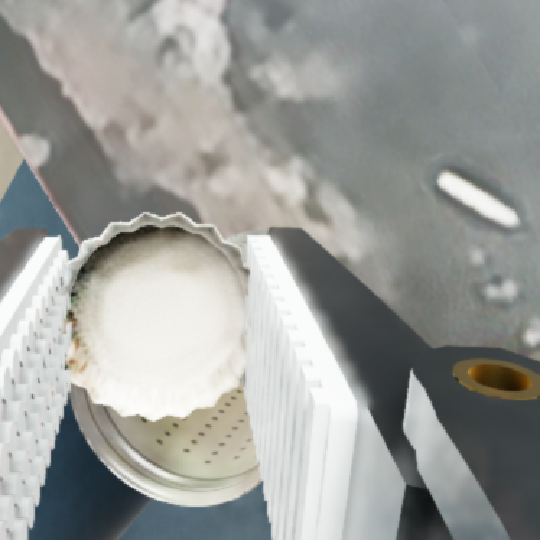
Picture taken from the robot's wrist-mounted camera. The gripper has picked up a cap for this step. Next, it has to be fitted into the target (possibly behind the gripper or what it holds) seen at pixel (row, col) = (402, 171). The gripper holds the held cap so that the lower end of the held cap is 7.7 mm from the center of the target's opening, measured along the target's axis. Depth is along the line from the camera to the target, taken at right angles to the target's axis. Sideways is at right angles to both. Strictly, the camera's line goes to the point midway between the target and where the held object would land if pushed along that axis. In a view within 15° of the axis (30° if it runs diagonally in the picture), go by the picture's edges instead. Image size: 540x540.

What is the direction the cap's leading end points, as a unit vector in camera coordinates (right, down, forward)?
[0.00, -0.49, 0.87]
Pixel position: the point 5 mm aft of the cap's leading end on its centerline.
(157,320)
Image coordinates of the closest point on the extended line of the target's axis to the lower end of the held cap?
(150,421)
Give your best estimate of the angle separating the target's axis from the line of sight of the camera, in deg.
34 degrees
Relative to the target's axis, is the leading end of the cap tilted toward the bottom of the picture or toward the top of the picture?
up
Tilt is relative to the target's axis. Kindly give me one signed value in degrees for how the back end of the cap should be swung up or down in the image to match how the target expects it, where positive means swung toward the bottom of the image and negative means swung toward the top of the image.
-18°
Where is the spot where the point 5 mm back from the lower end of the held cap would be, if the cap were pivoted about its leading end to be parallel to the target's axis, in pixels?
(142,318)
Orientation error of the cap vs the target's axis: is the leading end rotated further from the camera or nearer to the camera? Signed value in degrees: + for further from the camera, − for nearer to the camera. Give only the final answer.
17
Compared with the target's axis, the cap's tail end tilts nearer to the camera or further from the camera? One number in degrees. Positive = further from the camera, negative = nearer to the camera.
-17
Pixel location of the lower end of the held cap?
(157,307)
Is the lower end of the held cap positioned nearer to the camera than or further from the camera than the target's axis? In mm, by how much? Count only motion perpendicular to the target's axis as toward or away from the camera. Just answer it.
nearer, 13.3 mm
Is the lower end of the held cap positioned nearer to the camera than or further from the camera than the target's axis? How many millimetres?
nearer, 13.3 mm
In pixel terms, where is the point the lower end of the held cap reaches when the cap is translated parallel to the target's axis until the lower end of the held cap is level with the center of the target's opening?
(179,293)
